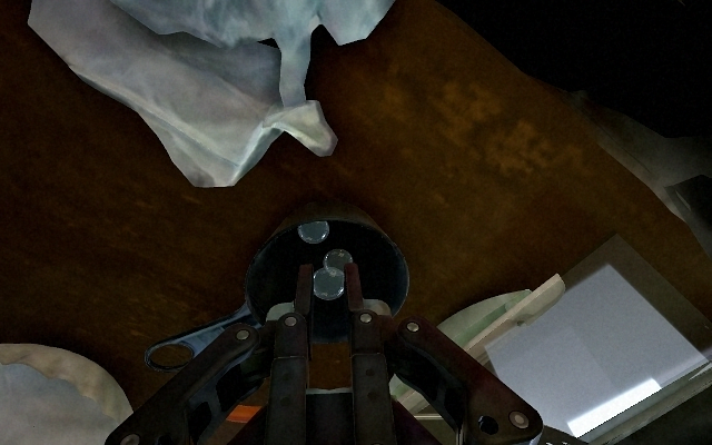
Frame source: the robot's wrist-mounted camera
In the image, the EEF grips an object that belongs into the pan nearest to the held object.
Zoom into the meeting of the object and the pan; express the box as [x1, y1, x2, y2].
[220, 130, 520, 430]
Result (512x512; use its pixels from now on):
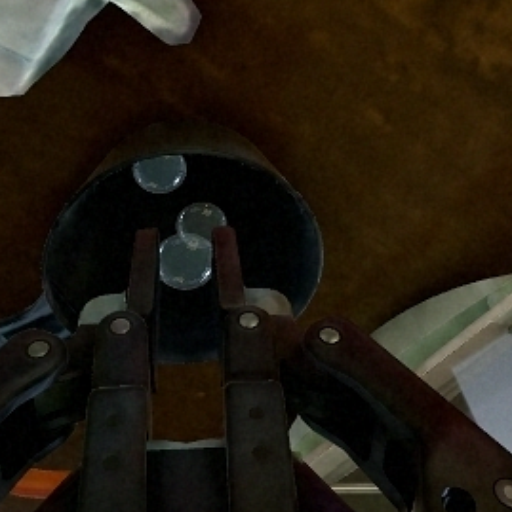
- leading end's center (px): [185, 254]
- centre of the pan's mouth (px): [183, 268]
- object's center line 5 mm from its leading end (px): [185, 264]
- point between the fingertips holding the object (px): [185, 252]
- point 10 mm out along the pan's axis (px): [183, 288]
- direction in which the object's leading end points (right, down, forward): [-0.07, -0.46, 0.88]
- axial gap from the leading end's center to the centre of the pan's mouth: 0.60 cm
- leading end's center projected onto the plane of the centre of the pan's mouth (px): [185, 242]
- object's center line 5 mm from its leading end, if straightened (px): [185, 265]
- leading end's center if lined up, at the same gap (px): [183, 280]

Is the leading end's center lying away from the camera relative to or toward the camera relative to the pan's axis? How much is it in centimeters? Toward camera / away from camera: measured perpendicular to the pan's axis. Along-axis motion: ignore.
toward, 1.01 cm

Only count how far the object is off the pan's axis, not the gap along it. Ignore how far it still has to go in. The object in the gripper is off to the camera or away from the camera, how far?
To the camera, 10.1 mm.

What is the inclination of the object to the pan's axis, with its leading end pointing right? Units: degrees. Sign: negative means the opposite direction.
0
